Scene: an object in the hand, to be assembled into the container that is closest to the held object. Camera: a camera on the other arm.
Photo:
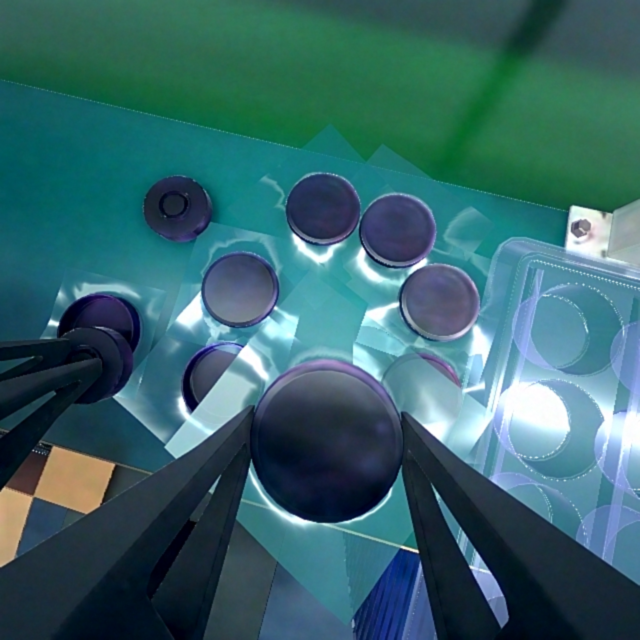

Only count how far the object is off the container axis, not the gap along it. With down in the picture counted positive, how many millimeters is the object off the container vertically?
25 mm

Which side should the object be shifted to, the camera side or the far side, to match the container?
The far side, 12 mm.

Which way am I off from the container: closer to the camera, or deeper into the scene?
Closer to the camera.
